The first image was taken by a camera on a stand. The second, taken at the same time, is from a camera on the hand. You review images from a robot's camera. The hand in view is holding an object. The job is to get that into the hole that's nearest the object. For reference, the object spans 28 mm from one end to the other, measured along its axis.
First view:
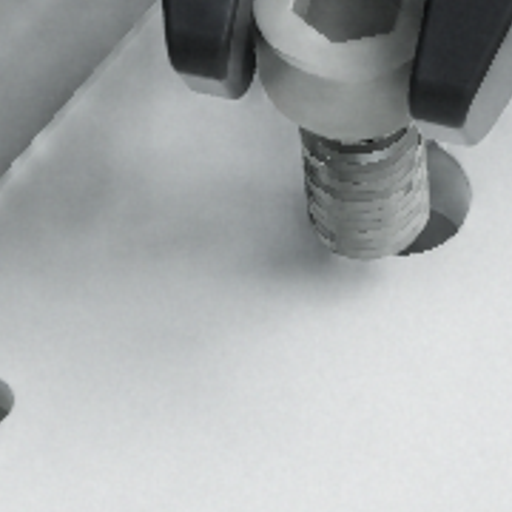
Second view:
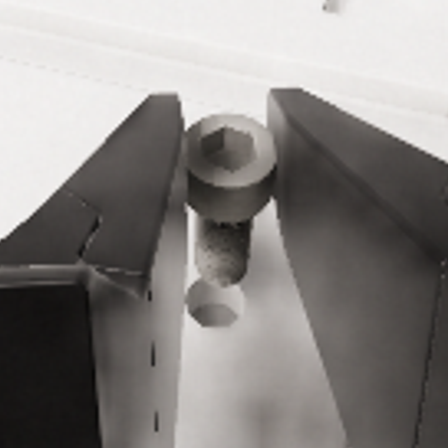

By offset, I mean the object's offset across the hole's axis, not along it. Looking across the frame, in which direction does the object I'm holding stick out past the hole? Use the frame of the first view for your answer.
To the left.
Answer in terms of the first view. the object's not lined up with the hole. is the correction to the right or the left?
to the right
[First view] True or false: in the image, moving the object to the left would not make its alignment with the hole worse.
False
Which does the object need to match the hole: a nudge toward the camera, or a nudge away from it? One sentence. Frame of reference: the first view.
It needs a nudge away from the camera.
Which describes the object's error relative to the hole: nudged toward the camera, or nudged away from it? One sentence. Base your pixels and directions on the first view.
It's nudged toward the camera.
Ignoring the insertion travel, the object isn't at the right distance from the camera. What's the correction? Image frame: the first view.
Move it farther from the camera.
